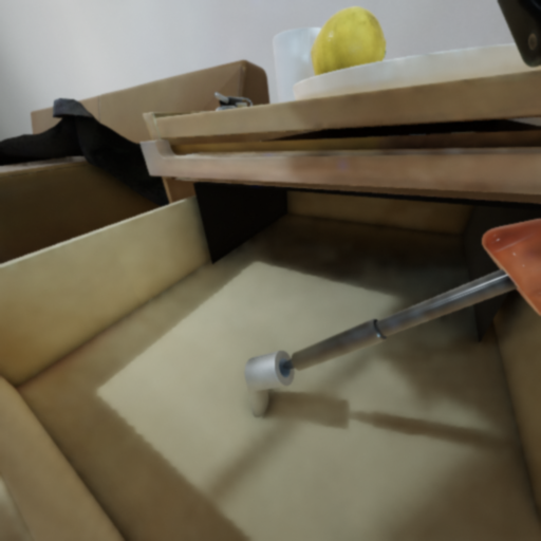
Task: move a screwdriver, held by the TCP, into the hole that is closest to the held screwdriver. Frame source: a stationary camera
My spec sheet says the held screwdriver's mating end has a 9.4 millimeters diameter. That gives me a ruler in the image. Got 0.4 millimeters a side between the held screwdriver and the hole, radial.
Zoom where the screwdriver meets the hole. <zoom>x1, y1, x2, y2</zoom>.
<zoom>240, 330, 350, 440</zoom>
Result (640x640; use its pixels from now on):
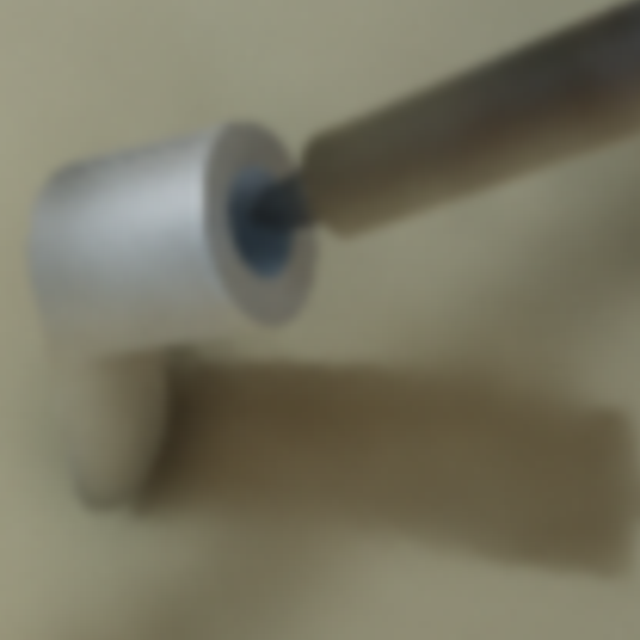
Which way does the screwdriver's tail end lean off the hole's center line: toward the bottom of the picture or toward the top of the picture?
up
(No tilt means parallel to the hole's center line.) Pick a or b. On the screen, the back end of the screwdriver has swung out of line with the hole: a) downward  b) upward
b
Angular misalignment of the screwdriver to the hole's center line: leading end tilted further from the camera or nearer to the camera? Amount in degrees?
further, 9 deg
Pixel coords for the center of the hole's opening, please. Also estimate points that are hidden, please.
(261, 221)
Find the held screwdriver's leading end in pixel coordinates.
(252, 217)
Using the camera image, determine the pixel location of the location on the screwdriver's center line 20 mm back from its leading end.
(407, 156)
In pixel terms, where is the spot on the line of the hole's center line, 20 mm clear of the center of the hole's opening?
(441, 184)
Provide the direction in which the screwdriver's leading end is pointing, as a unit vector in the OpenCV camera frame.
[-0.64, 0.50, 0.58]
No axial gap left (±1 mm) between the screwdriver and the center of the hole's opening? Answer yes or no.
yes
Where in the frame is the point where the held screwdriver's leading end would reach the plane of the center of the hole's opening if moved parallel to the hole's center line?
(250, 218)
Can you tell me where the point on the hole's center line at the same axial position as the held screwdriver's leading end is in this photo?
(263, 220)
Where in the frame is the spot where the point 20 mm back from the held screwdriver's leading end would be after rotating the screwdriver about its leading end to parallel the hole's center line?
(433, 180)
